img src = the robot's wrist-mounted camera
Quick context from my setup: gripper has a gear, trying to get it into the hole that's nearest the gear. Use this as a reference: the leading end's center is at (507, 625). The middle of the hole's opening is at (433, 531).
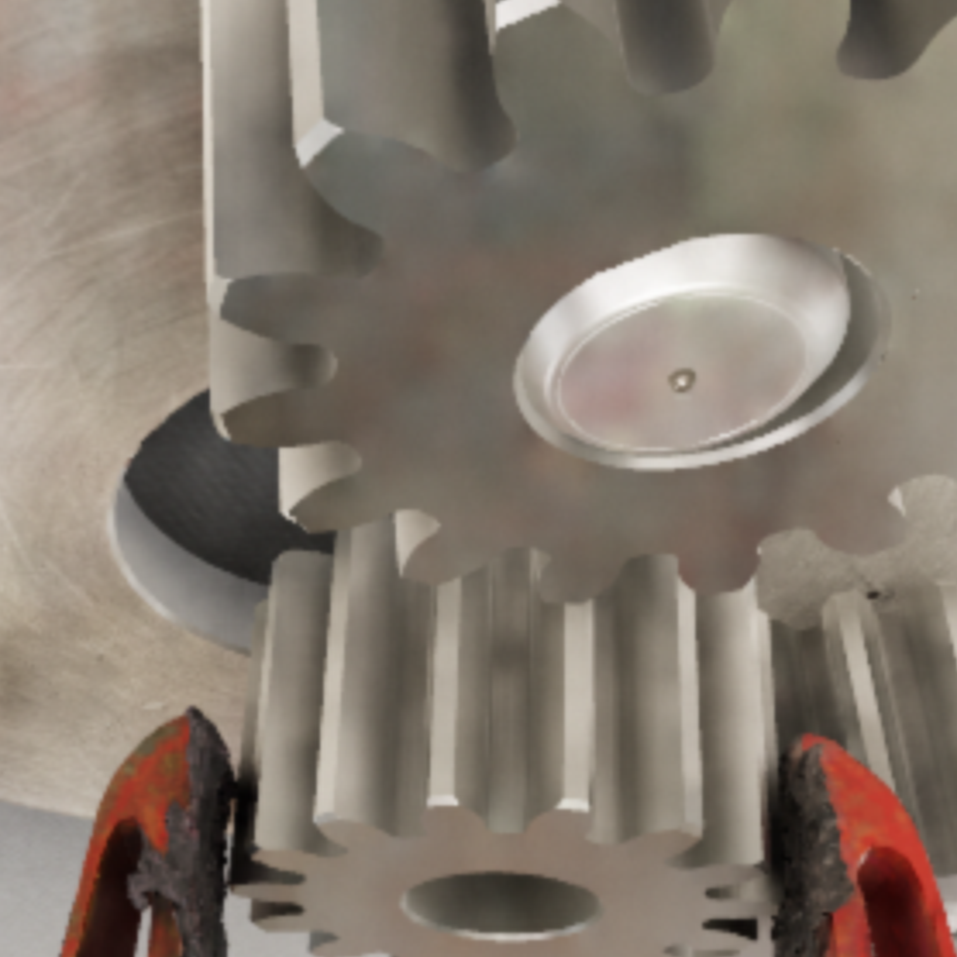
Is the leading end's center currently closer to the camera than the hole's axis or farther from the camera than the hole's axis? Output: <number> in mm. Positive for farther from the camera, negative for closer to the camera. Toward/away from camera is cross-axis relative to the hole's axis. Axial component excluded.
9.6

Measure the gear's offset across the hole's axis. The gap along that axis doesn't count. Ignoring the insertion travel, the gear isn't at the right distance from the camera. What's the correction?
Bring it closer to the camera.

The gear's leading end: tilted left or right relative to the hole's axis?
Right

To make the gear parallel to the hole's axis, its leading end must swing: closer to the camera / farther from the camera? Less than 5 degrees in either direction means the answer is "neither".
neither

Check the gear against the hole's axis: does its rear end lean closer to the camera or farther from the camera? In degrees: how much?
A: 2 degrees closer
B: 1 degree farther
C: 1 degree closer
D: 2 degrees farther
A
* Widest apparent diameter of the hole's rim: 643 px
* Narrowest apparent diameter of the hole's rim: 342 px
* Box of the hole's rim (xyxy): [113, 328, 755, 673]
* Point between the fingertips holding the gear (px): (503, 765)
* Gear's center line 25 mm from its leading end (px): (501, 906)
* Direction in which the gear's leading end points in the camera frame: [0.06, -0.90, 0.43]
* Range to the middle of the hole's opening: 12.9 cm
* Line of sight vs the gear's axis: 61 degrees
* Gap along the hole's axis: 4.0 mm
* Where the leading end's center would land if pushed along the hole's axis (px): (503, 583)
